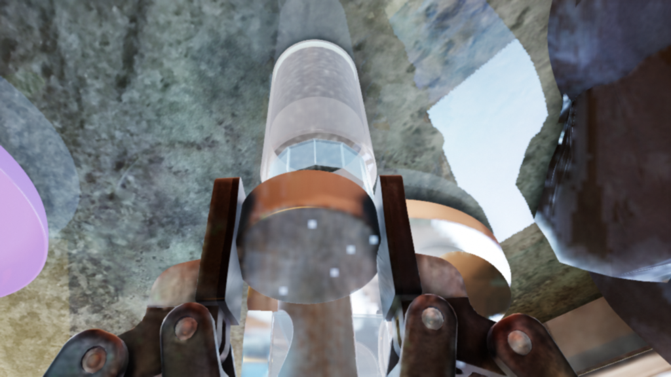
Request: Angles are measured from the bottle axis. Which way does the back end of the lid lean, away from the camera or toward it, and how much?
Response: Toward the camera, 2 degrees.

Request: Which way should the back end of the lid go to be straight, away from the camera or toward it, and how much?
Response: Away from the camera, 2 degrees.

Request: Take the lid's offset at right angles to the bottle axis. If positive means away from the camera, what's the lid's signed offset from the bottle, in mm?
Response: -3.3 mm

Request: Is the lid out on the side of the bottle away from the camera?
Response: No

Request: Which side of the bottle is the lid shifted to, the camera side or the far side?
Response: The camera side, 3.3 mm.

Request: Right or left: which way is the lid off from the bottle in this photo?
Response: It's off to the left.
